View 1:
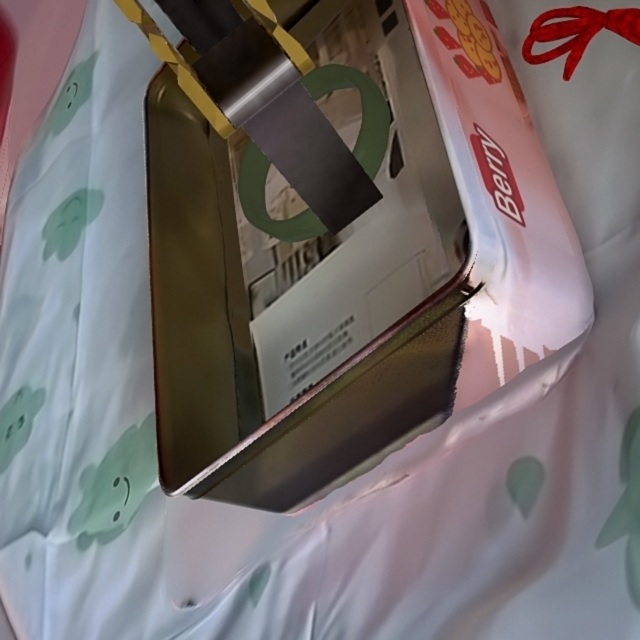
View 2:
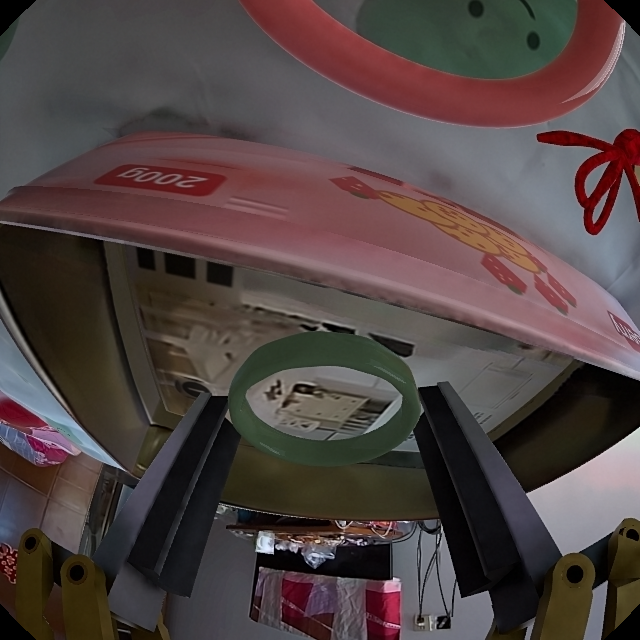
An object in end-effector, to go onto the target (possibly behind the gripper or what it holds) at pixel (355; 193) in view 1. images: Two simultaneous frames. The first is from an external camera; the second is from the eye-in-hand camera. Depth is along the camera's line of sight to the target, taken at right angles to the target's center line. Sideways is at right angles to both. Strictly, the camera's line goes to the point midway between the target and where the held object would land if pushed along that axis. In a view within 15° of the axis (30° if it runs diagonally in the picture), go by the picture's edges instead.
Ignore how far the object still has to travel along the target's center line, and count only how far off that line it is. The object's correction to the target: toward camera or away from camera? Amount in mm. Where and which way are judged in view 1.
Toward camera, 17 mm.

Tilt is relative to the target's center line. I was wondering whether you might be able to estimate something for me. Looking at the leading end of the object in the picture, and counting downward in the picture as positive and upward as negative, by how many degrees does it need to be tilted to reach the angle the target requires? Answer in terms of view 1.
-6°

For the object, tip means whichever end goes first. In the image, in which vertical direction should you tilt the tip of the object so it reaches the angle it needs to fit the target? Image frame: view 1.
Up

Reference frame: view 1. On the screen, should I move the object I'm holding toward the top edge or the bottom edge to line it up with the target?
bottom

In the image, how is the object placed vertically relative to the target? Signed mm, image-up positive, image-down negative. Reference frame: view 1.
+6 mm

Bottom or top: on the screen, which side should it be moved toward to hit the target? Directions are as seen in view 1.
bottom

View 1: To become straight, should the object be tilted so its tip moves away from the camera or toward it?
It should be tilted so its tip moves toward the camera.

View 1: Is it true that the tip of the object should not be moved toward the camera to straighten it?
No
